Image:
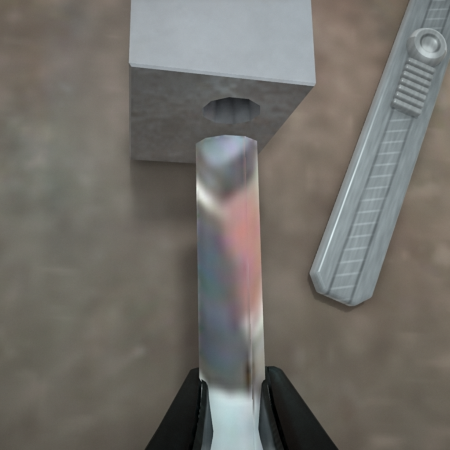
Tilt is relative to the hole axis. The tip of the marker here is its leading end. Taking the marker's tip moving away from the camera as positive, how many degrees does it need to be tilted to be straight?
4°
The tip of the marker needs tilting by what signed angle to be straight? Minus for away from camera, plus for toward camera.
-4°
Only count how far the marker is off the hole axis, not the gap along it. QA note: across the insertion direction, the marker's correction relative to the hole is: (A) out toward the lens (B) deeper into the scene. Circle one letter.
B
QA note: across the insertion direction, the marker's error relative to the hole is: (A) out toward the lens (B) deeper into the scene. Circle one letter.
A
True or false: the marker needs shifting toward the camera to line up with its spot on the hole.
False
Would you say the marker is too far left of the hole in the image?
Yes
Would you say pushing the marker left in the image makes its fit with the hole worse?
Yes
